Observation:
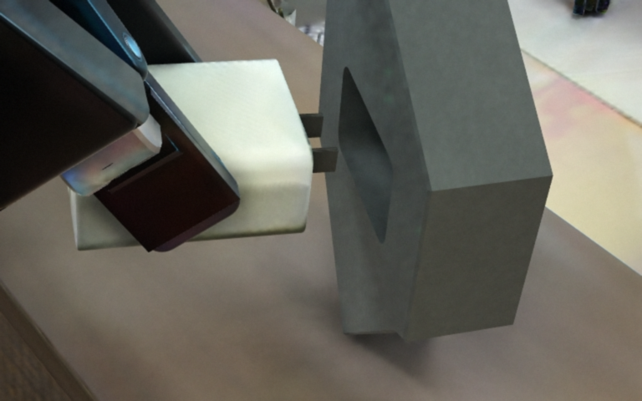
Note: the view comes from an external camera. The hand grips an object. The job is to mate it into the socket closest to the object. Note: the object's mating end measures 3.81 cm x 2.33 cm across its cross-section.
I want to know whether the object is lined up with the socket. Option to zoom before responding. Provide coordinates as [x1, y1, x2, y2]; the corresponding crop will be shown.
[90, 0, 480, 390]
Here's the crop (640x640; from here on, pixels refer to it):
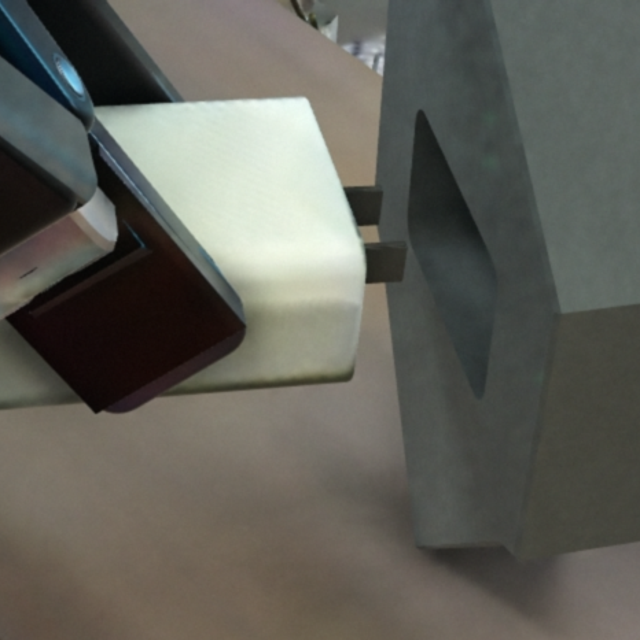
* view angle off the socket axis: 75 degrees
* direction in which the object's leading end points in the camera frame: [0.96, -0.08, 0.25]
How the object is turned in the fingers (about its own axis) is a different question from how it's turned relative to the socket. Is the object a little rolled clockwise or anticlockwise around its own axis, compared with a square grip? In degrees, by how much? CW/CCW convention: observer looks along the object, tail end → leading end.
1 degree clockwise
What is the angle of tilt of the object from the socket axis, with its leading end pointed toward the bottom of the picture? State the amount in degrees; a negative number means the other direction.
+3
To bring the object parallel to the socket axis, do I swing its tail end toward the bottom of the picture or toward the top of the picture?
down
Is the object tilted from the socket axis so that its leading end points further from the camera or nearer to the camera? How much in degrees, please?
2 degrees further
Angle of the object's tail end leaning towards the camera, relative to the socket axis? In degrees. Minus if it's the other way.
+2
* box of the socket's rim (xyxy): [405, 98, 500, 413]
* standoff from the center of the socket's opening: 7.8 mm
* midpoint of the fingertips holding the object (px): (168, 269)
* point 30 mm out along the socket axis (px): (232, 278)
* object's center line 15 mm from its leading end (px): (283, 239)
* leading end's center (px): (392, 232)
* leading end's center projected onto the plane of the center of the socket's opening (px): (448, 226)
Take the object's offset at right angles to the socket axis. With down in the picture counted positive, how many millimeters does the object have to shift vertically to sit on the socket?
3.5 mm
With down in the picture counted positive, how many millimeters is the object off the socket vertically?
-3.5 mm
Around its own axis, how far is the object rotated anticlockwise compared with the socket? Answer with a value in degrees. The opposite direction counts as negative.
+2
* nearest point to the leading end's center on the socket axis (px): (393, 258)
